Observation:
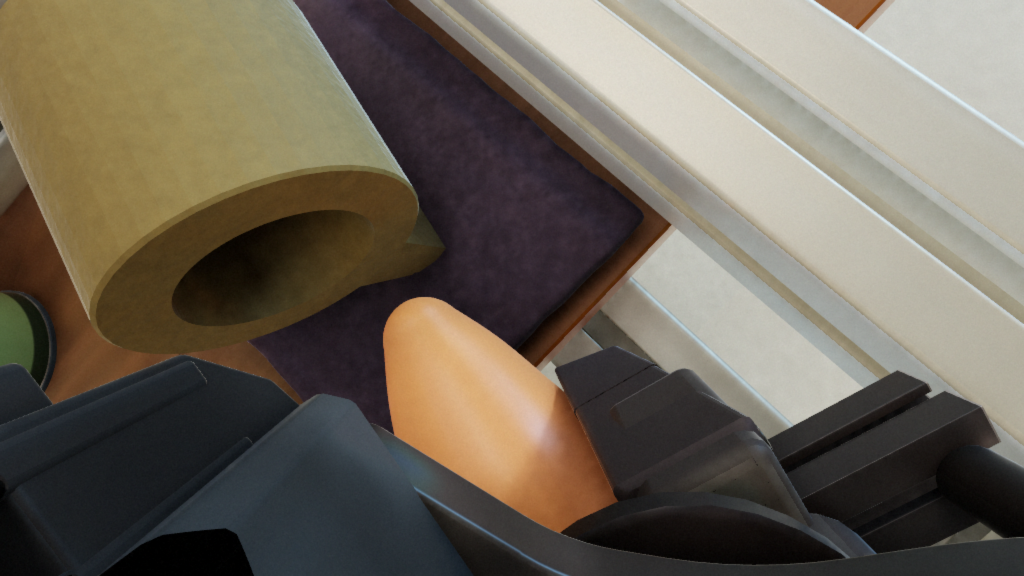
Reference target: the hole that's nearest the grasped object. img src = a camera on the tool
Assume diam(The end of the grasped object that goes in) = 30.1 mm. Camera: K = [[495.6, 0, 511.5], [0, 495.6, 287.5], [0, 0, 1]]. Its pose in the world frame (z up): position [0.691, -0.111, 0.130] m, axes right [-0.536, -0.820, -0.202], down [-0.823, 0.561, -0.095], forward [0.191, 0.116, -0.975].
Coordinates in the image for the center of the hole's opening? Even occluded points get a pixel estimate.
(284, 271)
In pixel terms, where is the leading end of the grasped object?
(404, 303)
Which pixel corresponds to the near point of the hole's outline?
(248, 230)
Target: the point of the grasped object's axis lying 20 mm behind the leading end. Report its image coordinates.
(462, 398)
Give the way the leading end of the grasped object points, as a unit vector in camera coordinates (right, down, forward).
[-0.55, -0.82, 0.17]
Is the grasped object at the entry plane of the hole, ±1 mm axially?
no
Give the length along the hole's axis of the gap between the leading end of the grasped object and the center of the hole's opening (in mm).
16.4
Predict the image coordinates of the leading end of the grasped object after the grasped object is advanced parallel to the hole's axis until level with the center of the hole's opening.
(360, 231)
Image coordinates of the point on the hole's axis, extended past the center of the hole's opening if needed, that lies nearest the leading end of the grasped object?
(326, 348)
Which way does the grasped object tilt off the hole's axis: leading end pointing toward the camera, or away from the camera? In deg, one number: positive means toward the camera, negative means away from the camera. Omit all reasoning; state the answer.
+1
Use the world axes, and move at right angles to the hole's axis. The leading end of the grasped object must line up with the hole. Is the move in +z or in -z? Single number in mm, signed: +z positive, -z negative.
+5.0
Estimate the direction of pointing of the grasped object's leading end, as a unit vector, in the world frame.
[1.00, 0.01, 0.02]
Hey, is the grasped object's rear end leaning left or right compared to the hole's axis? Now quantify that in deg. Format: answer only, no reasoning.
1° right
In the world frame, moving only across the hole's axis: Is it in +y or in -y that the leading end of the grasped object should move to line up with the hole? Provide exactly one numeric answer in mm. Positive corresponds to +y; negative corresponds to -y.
+14.6
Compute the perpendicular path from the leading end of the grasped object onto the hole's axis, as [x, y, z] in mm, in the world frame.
[0.0, 14.6, 5.0]
